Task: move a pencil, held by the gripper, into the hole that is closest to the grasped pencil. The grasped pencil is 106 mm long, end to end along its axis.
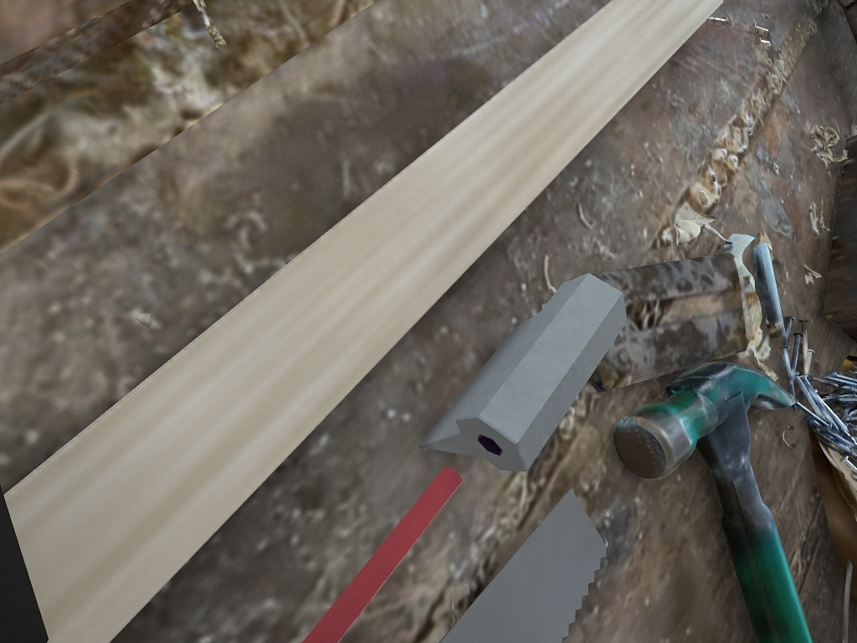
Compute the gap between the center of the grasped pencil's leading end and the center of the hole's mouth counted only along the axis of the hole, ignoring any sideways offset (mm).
11.5
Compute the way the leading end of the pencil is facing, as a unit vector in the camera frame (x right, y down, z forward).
[0.59, -0.55, 0.59]
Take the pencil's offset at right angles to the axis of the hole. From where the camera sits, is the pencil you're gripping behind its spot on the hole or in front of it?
Behind
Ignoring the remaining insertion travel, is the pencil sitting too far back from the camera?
Yes.
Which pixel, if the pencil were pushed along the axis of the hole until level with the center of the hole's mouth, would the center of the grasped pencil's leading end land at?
[479, 440]
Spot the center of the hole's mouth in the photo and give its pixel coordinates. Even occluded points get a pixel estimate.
[489, 445]
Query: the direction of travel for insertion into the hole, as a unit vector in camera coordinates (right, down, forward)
[0.60, -0.64, 0.48]
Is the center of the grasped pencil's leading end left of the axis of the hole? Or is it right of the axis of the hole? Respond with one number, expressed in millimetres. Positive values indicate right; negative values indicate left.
-2.8
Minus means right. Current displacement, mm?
2.8 mm
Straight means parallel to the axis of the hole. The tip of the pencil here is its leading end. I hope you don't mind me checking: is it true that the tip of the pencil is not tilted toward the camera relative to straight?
Yes
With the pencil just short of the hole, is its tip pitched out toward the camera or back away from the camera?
Back away from the camera
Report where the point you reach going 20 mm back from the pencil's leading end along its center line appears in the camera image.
[401, 540]
